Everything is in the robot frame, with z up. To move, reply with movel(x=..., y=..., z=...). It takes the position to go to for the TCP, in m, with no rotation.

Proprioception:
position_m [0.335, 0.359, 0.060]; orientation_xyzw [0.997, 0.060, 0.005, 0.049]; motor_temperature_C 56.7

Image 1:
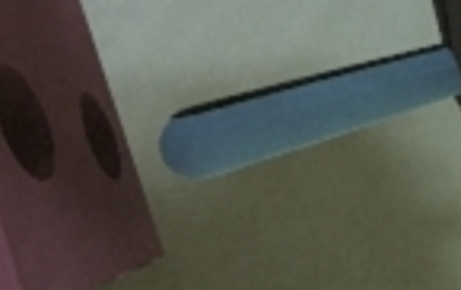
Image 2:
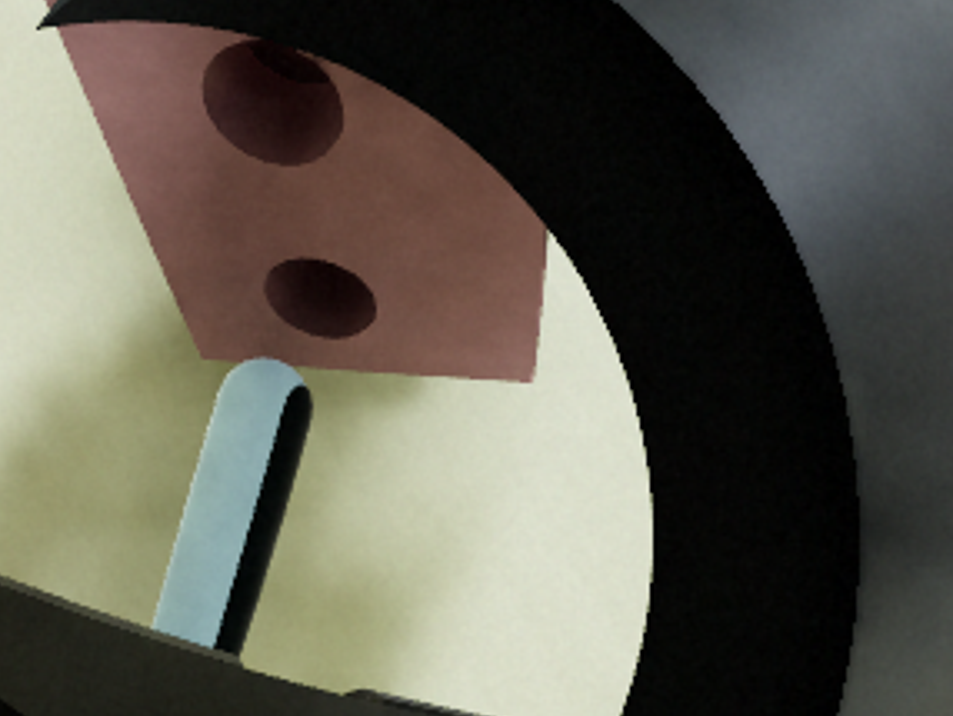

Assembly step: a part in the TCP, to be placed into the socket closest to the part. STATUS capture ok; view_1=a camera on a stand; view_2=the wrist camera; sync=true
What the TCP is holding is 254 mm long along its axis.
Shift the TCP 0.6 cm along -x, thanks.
movel(x=0.329, y=0.359, z=0.060)
